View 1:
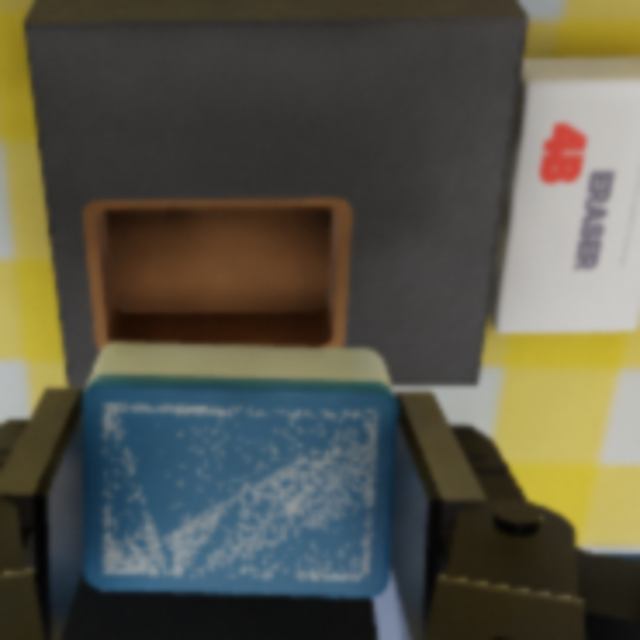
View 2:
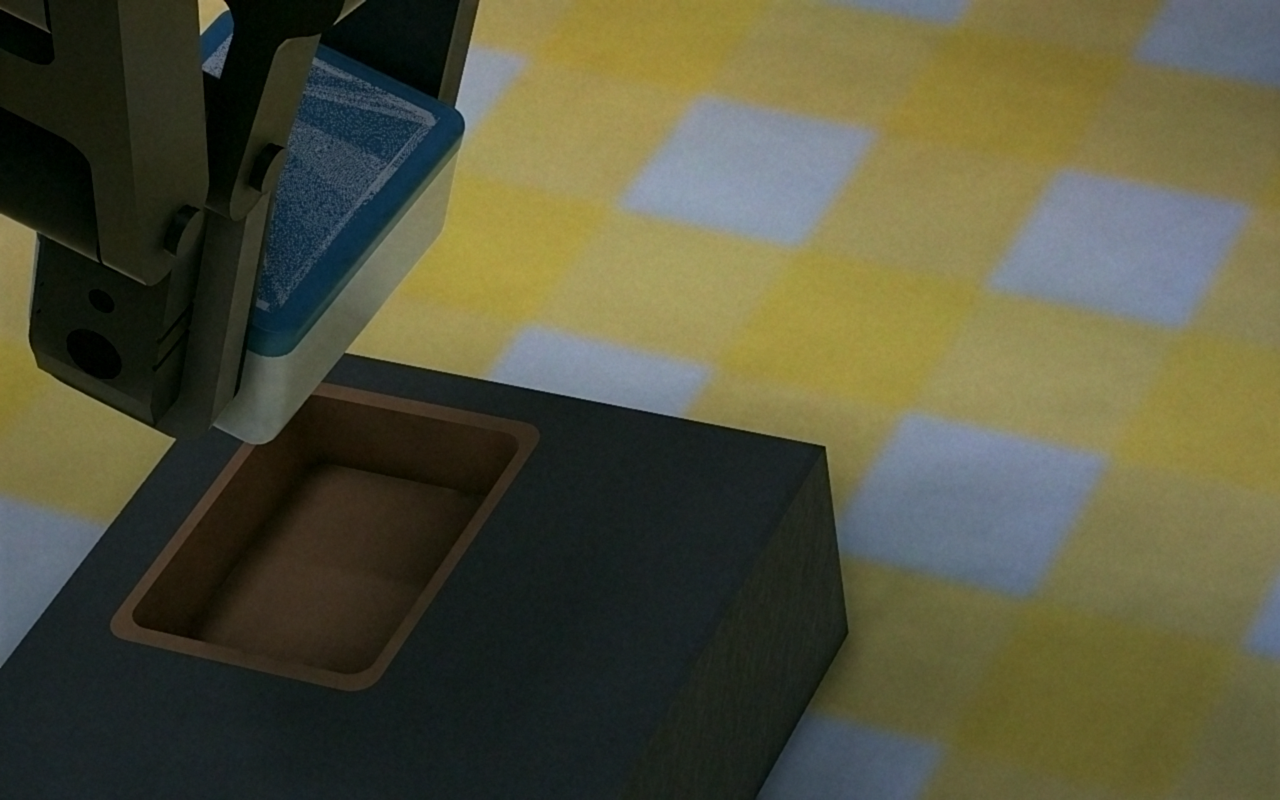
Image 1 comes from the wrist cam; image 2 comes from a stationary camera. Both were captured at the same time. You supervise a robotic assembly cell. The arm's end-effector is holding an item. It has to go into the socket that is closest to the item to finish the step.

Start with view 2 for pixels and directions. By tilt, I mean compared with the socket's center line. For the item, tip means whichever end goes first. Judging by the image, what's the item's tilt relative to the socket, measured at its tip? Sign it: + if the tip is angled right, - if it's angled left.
-15°
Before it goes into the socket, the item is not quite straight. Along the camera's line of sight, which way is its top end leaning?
Toward the camera
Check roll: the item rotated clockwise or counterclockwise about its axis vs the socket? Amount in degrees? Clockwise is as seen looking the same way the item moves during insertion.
2° clockwise
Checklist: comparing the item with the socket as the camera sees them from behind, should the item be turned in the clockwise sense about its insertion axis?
No
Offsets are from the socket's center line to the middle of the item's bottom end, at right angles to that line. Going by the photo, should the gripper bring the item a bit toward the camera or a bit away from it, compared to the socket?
A bit away from the camera, 2 mm.
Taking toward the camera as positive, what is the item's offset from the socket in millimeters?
2 mm
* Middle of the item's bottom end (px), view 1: [238, 435]
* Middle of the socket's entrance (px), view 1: [218, 280]
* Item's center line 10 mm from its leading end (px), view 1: [238, 464]
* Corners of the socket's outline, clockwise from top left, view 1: [95, 208], [339, 206], [332, 346], [108, 348]
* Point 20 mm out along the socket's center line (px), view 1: [217, 348]
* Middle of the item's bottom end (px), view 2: [238, 284]
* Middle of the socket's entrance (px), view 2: [328, 528]
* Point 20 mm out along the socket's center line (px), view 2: [298, 398]
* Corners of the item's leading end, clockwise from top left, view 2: [216, 122], [446, 234], [262, 459], [21, 338]
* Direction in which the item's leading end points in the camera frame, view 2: [-0.18, 0.67, 0.72]
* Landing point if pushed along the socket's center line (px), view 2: [300, 544]
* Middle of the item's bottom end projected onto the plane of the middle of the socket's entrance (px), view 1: [238, 288]
